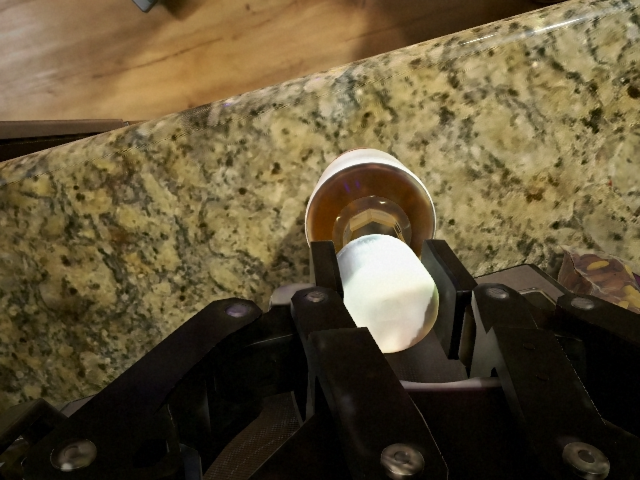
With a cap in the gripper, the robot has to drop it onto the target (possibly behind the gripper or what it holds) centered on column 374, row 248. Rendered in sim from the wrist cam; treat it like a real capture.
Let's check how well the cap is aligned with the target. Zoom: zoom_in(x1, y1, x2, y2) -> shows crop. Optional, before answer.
zoom_in(290, 190, 440, 340)
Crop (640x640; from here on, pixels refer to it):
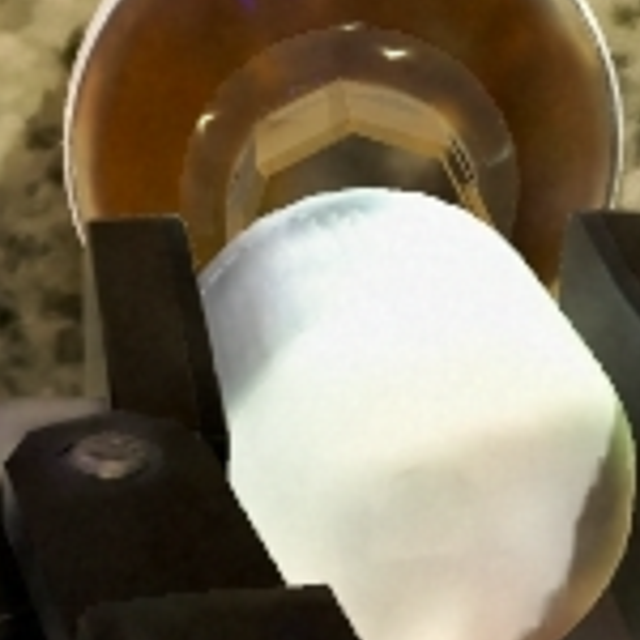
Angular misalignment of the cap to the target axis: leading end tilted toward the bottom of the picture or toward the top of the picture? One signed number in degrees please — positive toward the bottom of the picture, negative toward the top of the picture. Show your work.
Leading end at (361, 375)
20 mm back along its center line: (406, 493)
If it were straight, that would be at (377, 462)
The difference has a component of 32.2 px toward the bottom of the picture
At about 13.92 px/mm, that's 32.2 / 13.92 = 2.3 mm
Its rear end leans asin(2.3 / 20) = 7° that way, so its leading end points toward the top of the picture
Answer: -7
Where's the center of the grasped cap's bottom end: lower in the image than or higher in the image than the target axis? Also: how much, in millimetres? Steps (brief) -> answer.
Leading end at (361, 375), target at (362, 249)
Gap along the axis ≈ 38.0 mm
Pushed straight on, it lands at (339, 254)
Its miss has a component of 4.6 px toward the bottom of the picture
Scale that way ≈ 10.44 px/mm
Offset = 4.6 / 10.44 = 0.4 mm
Answer: lower, 0.4 mm
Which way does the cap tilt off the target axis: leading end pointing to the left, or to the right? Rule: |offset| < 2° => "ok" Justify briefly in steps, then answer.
Leading end at (361, 375)
20 mm back along its center line: (406, 493)
If it were straight, that would be at (377, 462)
The difference has a component of 30.6 px to the right
At about 14.75 px/mm, that's 30.6 / 14.75 = 2.1 mm
Its rear end leans asin(2.1 / 20) = 6° that way, so its leading end points to the left
Answer: left
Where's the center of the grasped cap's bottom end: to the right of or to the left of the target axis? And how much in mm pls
left, 2.1 mm
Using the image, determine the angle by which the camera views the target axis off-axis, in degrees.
14°
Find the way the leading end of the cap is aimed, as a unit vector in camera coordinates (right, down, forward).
[-0.06, -0.34, 0.94]
